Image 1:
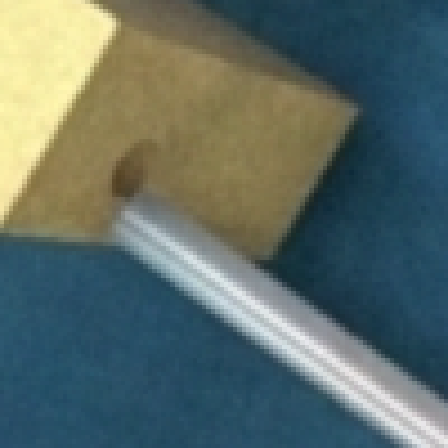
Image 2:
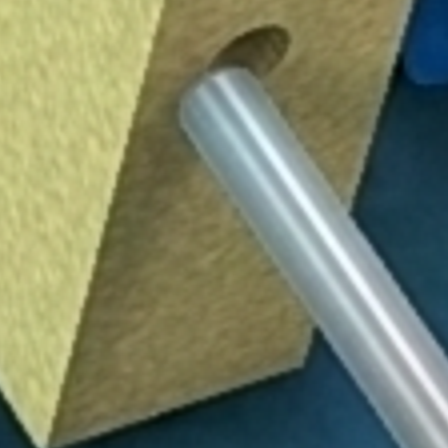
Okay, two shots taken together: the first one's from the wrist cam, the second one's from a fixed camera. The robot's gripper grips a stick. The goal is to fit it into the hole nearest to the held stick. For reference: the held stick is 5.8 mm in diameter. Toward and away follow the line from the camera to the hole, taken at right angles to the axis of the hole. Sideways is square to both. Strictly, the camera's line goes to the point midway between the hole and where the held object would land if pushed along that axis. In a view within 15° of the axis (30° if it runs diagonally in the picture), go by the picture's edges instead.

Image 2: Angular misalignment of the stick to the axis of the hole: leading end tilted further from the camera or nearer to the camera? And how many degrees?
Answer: 4.2 degrees further

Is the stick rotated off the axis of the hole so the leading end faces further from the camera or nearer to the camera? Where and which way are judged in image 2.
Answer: Further

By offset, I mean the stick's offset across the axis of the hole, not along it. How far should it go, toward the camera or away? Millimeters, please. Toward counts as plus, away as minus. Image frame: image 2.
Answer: -2 mm

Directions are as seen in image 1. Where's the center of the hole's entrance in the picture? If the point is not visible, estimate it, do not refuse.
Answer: (135, 168)

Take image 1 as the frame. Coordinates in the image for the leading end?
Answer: (128, 213)

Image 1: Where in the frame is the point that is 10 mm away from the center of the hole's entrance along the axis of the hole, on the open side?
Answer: (219, 222)

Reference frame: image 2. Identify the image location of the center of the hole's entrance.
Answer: (247, 59)

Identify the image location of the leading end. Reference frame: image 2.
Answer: (212, 92)

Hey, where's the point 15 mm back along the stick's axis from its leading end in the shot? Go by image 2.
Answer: (316, 245)

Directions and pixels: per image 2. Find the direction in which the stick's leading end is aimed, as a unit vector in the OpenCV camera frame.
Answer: [-0.42, -0.69, 0.60]

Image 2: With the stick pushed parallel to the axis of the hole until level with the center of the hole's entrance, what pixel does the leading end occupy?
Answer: (198, 71)

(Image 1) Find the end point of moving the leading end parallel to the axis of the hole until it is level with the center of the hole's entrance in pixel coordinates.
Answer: (112, 202)

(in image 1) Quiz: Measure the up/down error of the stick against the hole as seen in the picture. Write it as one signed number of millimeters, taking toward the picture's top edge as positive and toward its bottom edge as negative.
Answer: -4 mm

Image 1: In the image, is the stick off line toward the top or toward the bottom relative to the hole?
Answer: Toward the bottom
